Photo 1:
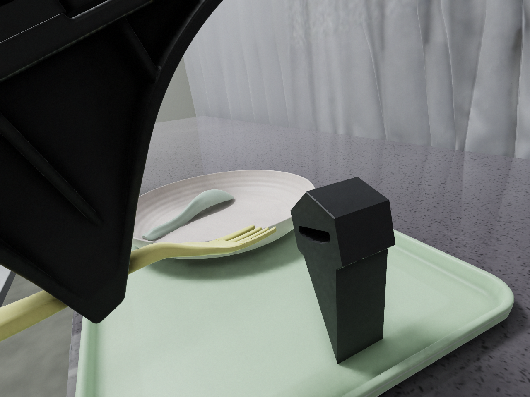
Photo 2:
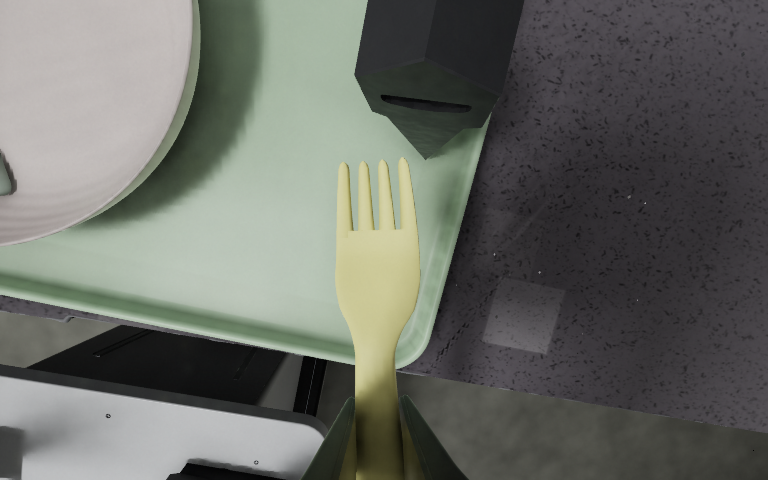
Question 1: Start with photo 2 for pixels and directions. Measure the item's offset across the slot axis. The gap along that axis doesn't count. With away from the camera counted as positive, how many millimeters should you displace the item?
6.8 mm
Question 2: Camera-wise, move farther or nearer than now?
Farther
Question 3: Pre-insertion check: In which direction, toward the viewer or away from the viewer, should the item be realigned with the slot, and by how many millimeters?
Away from the viewer, 6.8 mm
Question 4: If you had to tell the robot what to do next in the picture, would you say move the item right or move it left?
I'd say move it right.
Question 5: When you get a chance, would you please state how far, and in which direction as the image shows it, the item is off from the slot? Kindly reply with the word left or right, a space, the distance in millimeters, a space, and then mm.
left 12.3 mm
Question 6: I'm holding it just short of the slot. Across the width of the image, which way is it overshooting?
To the left.
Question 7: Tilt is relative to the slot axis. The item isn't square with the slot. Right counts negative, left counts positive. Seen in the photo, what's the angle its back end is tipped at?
-14°
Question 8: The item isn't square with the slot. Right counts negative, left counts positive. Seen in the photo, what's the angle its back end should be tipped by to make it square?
14°
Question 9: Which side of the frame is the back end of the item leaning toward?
Right
